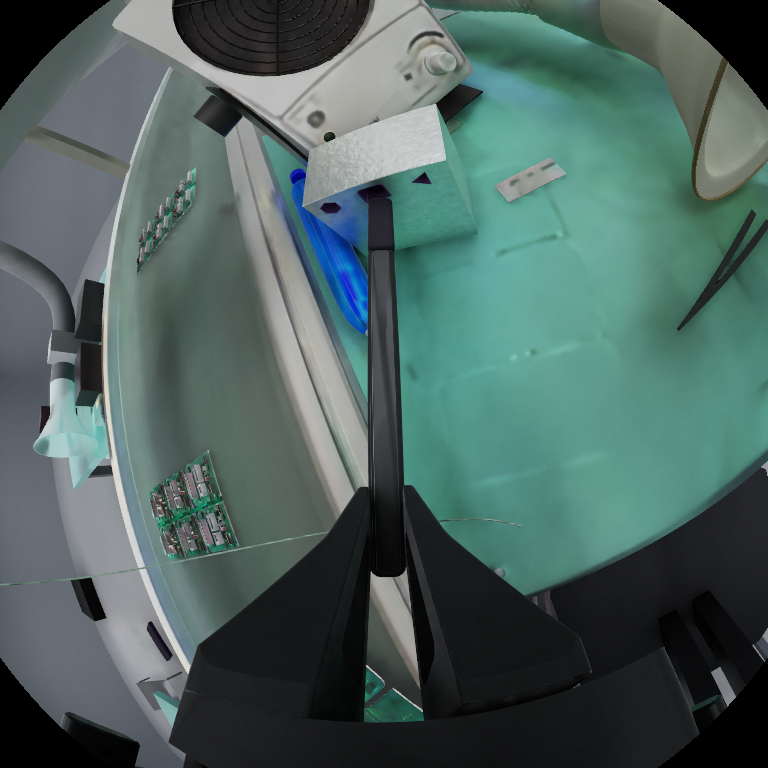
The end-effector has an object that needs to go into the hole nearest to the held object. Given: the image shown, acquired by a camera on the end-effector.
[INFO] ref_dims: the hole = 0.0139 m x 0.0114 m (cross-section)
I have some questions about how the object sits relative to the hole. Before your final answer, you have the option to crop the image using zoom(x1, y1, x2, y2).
zoom(300, 130, 450, 280)
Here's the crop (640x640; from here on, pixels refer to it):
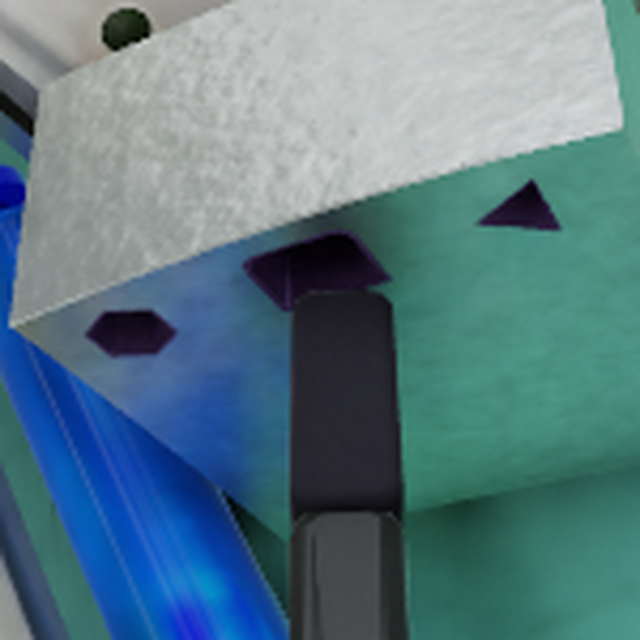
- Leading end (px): (342, 315)
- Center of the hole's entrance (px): (315, 270)
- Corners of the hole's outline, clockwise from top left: (243, 263), (345, 229), (385, 279), (287, 309)
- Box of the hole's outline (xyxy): [243, 229, 385, 309]
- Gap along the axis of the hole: 3.6 mm
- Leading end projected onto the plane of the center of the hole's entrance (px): (342, 293)
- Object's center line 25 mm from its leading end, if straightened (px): (345, 480)
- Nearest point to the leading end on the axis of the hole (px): (315, 292)
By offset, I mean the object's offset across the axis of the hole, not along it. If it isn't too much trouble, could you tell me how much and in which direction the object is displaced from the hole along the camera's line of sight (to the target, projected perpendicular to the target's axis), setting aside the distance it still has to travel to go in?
5.0 mm away from the camera
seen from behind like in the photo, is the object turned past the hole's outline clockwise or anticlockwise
clockwise
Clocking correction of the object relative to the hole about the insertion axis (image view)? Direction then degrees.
CCW 25 deg
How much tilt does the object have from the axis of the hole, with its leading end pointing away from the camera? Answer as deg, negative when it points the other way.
+14
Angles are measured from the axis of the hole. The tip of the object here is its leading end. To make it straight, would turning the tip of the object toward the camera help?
Yes
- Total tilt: 14°
